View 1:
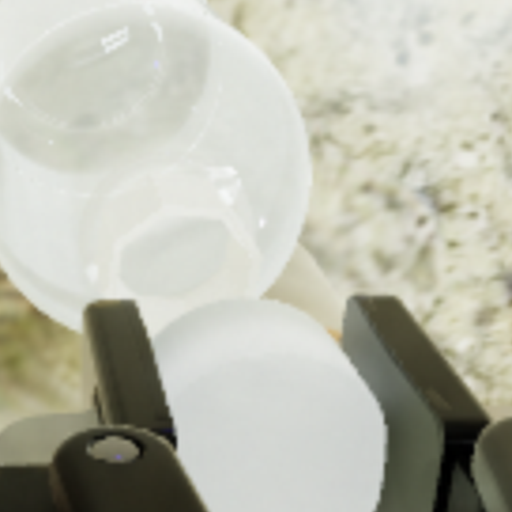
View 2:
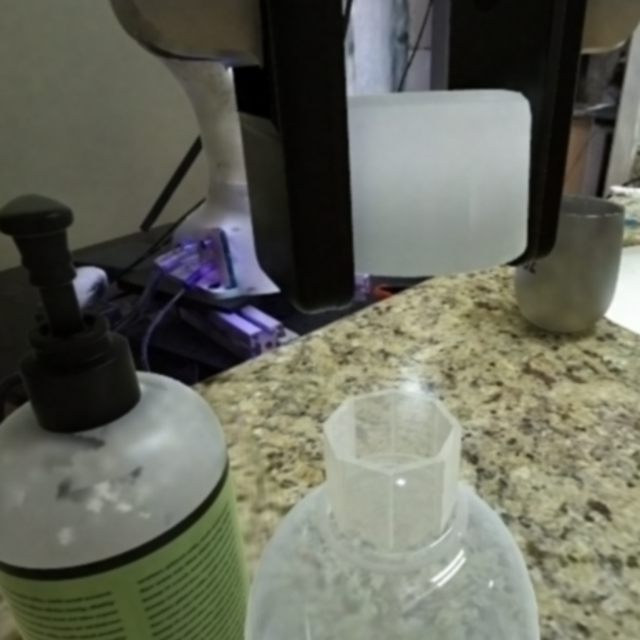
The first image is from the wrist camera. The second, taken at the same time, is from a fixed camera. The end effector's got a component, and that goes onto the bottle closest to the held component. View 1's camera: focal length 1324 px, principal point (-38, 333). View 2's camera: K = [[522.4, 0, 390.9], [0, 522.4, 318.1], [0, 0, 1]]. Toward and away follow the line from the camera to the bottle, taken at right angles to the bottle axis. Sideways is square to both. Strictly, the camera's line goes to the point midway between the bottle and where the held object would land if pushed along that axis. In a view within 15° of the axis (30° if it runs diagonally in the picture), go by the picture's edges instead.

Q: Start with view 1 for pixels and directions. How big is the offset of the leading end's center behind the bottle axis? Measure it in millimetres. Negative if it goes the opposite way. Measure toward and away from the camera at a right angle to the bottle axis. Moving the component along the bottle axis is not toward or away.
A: 4.5
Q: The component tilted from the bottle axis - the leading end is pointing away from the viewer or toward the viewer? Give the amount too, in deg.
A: Away, 4.3 degrees
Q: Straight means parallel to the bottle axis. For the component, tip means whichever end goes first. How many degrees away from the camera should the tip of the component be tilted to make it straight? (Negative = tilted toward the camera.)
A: -4.3°
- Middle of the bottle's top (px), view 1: (183, 279)
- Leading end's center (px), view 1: (237, 405)
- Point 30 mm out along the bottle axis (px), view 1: (221, 367)
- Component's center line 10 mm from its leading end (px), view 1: (253, 438)
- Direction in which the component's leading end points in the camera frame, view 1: [0.00, -0.34, 0.94]
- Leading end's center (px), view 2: (418, 246)
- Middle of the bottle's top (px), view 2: (392, 426)
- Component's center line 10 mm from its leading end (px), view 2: (416, 171)
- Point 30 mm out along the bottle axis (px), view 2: (393, 258)
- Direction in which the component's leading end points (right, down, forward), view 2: [0.04, 0.93, 0.37]
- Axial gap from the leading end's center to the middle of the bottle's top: 32.7 mm
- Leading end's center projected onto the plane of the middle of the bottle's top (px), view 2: (413, 436)
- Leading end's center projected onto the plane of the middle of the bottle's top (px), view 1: (194, 304)
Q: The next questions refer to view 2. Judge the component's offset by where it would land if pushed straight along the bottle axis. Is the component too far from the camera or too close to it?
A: Too close to the camera, by 2.7 mm.
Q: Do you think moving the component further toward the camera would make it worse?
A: Yes
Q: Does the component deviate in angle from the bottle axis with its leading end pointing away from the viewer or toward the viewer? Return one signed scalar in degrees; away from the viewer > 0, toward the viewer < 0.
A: -3.8
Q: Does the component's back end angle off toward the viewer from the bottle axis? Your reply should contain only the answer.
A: No
